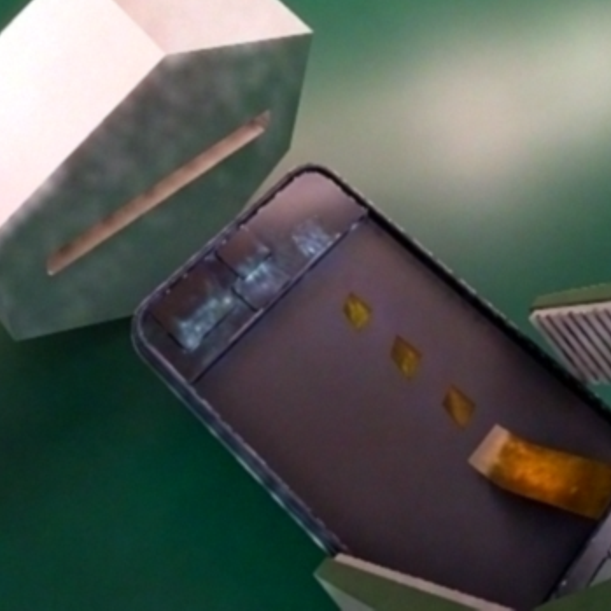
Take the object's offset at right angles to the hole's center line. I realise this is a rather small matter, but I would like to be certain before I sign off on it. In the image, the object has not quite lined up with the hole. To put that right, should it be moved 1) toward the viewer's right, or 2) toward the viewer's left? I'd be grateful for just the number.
2
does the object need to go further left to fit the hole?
yes
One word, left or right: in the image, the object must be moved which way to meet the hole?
left
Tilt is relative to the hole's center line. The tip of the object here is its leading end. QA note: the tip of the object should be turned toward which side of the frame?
Right
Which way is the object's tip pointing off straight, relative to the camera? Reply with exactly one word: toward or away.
toward
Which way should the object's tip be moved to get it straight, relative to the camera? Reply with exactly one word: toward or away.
away
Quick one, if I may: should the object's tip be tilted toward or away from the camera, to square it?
Away
